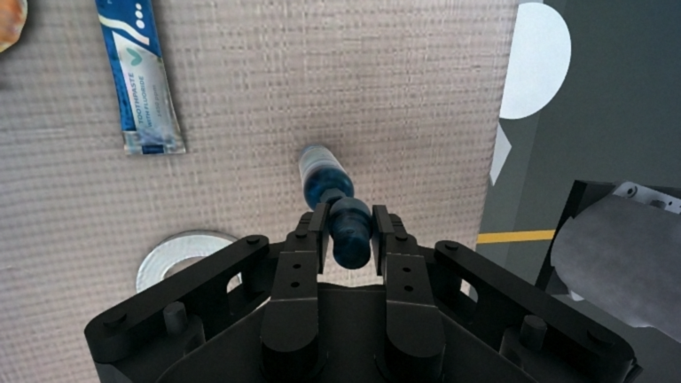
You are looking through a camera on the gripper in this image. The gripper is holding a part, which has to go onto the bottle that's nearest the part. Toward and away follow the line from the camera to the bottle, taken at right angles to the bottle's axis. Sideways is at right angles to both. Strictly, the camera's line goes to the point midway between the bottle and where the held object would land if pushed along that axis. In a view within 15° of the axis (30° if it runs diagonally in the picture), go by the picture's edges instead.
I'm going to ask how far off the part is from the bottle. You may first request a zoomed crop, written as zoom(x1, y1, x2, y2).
zoom(300, 160, 410, 270)
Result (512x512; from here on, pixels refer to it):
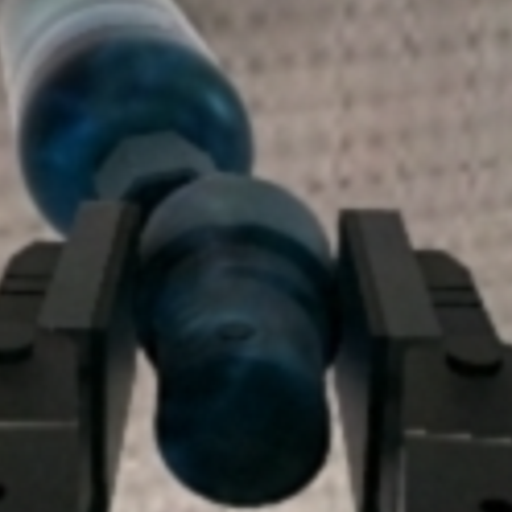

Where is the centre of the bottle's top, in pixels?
[172, 231]

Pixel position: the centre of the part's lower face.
[236, 261]

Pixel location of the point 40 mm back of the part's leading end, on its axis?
[232, 423]

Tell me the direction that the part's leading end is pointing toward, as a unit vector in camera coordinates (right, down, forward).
[0.04, -0.32, 0.95]

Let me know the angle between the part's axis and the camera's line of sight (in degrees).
23°

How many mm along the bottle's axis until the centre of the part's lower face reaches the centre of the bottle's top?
17.7 mm

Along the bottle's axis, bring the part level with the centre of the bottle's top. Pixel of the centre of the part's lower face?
[209, 210]

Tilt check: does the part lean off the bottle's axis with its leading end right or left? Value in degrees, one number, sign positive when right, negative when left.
11

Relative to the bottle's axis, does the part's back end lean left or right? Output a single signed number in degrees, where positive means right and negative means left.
-11

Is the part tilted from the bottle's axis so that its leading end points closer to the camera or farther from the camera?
Farther

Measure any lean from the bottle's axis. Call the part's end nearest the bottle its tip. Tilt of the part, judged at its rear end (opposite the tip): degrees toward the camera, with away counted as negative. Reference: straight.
5°

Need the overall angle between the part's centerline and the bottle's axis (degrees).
12°
